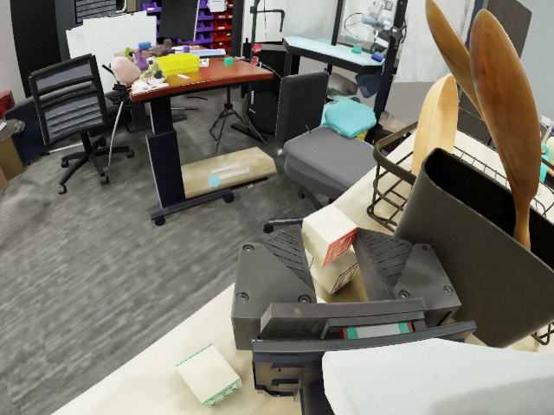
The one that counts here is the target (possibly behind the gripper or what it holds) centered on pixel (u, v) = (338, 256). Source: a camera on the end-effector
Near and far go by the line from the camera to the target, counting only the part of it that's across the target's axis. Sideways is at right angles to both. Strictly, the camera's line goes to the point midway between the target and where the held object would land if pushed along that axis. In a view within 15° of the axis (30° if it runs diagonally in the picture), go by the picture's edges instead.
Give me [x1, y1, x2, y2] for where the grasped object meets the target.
[290, 180, 420, 310]
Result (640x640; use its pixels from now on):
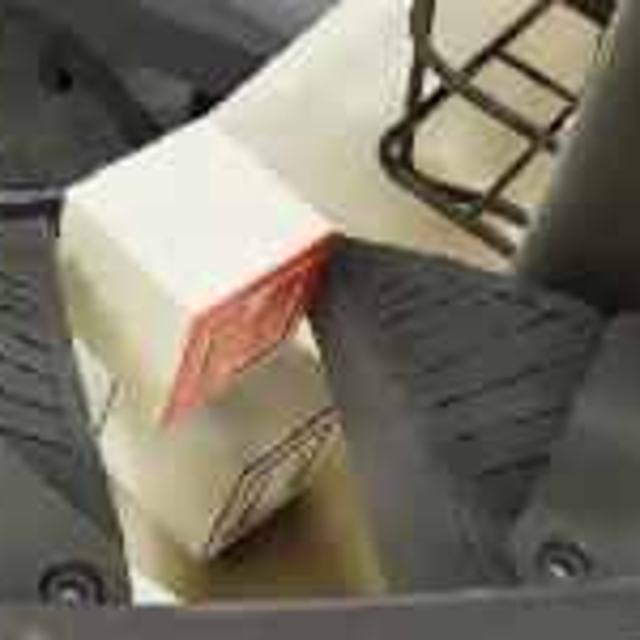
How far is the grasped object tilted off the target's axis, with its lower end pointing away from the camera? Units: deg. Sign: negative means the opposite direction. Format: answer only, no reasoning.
4
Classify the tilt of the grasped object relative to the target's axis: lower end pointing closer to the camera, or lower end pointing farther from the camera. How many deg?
4° farther
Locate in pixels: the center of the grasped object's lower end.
[169, 325]
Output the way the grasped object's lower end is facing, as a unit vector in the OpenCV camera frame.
[-0.03, 0.71, 0.71]
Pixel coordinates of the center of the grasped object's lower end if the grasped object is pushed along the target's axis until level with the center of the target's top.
[158, 358]
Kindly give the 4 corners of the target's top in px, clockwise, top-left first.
[119, 355], [237, 284], [357, 392], [243, 476]
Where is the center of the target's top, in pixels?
[240, 374]
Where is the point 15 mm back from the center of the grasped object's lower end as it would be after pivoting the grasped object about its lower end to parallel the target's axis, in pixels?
[189, 264]
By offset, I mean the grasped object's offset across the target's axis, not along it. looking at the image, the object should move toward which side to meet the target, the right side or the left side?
the right side
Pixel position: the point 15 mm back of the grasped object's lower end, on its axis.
[185, 268]
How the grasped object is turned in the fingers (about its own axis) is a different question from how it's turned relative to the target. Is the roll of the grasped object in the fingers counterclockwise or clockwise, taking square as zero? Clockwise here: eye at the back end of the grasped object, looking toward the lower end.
Counterclockwise
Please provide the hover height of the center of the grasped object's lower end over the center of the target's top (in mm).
8.7
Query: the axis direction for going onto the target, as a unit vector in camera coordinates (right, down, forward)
[-0.09, 0.74, 0.66]
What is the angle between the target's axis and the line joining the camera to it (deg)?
42
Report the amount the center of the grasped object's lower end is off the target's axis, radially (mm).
14.5
